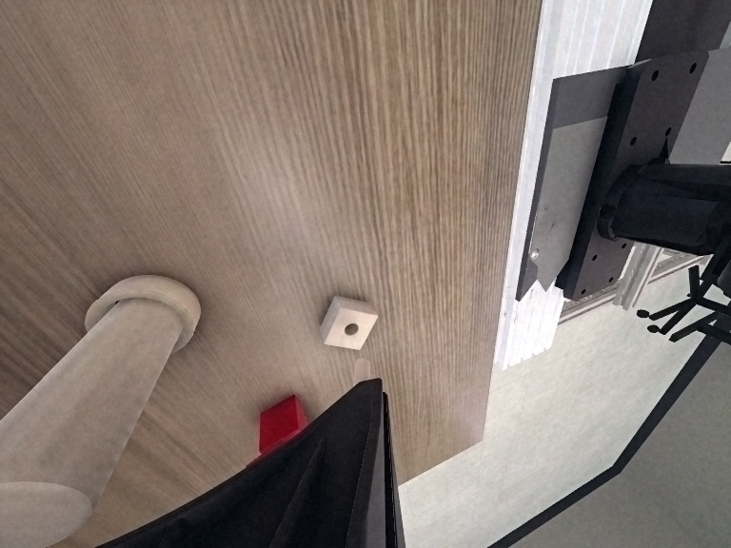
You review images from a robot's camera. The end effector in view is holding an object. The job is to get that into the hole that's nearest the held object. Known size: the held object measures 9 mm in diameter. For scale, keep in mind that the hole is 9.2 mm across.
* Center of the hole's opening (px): (351, 329)
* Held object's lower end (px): (362, 363)
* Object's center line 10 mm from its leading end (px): (362, 376)
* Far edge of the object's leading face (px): (364, 369)
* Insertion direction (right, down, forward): [-0.33, -0.43, 0.84]
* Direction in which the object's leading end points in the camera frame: [0.02, -0.36, 0.93]
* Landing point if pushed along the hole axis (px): (351, 338)

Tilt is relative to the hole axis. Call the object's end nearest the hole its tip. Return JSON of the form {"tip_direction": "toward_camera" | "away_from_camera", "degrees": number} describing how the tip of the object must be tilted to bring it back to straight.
{"tip_direction": "toward_camera", "degrees": 12}

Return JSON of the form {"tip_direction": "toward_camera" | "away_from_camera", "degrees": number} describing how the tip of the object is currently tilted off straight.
{"tip_direction": "away_from_camera", "degrees": 12}

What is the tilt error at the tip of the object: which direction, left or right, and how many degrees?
Right, 18°

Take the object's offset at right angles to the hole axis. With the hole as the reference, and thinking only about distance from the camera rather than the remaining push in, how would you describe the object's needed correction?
Closer to the camera
